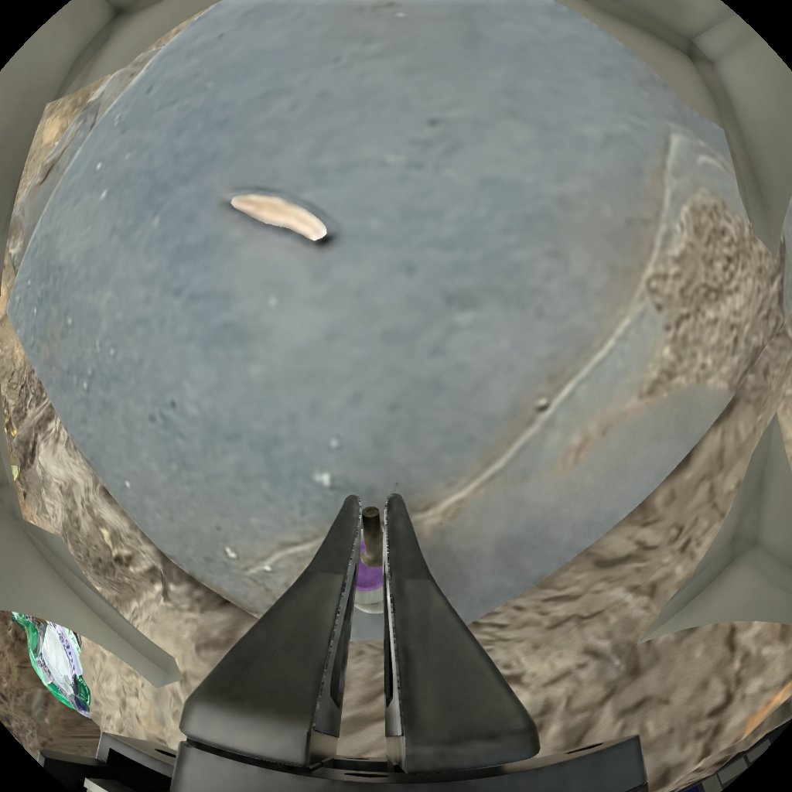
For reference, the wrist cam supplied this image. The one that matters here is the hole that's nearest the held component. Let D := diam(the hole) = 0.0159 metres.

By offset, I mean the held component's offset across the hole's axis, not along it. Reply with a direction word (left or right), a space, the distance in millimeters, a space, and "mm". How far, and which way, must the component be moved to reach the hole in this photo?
left 4 mm

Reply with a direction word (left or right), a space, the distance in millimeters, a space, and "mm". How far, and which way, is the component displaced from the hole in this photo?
right 4 mm

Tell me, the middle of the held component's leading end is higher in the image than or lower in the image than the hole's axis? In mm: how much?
Higher, 2 mm

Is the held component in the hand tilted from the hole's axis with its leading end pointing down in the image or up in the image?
Down

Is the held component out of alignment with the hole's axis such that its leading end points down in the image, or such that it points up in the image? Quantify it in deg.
Down, 29.2 deg
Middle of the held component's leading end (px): [375, 559]
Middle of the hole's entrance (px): [365, 565]
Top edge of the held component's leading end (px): [376, 549]
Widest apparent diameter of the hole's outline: 46 px
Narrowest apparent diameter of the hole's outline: 43 px
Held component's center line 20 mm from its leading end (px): [371, 515]
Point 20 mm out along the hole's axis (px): [357, 551]
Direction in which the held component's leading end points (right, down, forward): [0.04, 0.94, 0.35]
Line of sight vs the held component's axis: 43.1 deg

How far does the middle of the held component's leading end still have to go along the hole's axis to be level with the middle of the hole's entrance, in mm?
Unclear from nearly end-on: about 0 to 8 mm. A look from the side would help.
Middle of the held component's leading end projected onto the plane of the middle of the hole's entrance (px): [376, 561]
